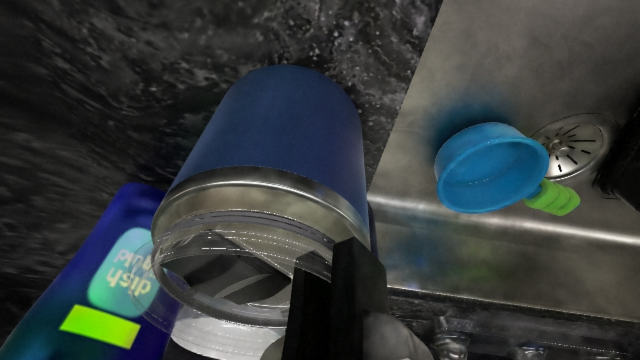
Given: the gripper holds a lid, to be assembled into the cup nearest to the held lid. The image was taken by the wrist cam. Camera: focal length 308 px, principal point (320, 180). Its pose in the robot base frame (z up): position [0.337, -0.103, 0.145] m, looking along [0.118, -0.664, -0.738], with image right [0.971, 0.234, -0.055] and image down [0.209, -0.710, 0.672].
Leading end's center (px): (259, 271)
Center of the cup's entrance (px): (262, 260)
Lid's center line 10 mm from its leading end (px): (254, 294)
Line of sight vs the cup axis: 58 deg
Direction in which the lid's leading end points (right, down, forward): [0.05, -0.67, 0.74]
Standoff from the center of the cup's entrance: 3 mm
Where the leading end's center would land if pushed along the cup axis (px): (260, 265)
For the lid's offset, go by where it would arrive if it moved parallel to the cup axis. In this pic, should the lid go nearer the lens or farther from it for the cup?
Nearer
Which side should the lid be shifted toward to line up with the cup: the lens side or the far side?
the lens side
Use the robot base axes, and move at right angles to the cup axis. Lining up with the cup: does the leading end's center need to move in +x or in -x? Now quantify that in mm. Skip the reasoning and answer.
0 mm
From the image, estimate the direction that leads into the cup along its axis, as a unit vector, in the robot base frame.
[0.00, 0.00, -1.00]
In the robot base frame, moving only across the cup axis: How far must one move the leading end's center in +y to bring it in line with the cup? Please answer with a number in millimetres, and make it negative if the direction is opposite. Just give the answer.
4
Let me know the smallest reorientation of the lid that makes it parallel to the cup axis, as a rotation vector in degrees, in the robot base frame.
[0, 0, 0]
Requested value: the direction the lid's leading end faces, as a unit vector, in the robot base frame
[0.00, -0.01, -1.00]
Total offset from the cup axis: 4 mm
